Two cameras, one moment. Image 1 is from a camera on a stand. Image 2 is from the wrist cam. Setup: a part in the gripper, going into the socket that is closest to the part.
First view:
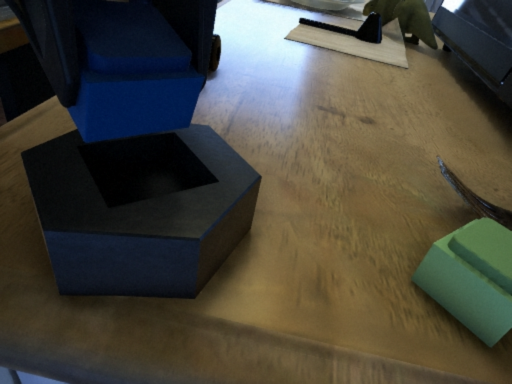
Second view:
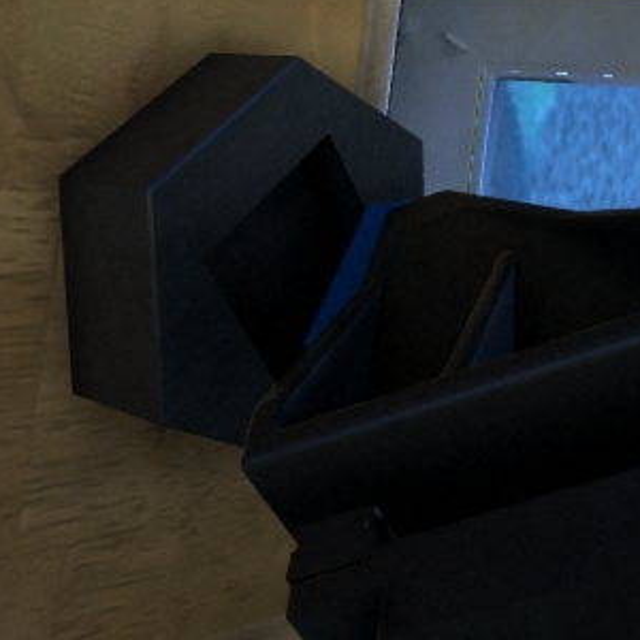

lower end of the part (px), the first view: (120, 99)
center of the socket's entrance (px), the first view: (147, 163)
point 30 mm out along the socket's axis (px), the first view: (145, 77)
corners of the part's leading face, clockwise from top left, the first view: (45, 69), (147, 66), (189, 127), (83, 143)
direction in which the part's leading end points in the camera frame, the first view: [-0.36, 0.62, 0.70]
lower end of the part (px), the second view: (379, 332)
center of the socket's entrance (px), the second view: (308, 266)
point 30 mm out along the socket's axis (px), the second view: (428, 290)
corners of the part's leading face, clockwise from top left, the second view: (368, 205), (442, 322), (390, 463), (301, 343)
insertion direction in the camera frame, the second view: [-0.80, -0.06, 0.60]
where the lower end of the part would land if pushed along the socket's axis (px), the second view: (298, 313)
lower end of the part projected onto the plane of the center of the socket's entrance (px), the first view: (123, 156)

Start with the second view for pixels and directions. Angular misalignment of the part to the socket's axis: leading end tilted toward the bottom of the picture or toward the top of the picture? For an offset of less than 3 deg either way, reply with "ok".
down

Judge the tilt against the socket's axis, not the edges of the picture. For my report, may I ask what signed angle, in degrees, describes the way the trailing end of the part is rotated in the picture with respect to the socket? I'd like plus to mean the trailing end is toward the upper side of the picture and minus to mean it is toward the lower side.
+15°

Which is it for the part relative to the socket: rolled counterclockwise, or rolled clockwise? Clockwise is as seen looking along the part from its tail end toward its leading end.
counterclockwise

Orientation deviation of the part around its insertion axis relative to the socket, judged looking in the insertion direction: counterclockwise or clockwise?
counterclockwise

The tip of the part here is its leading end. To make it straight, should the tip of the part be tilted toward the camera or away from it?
The tip should be tilted 7° away from the camera.

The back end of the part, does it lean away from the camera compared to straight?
Yes
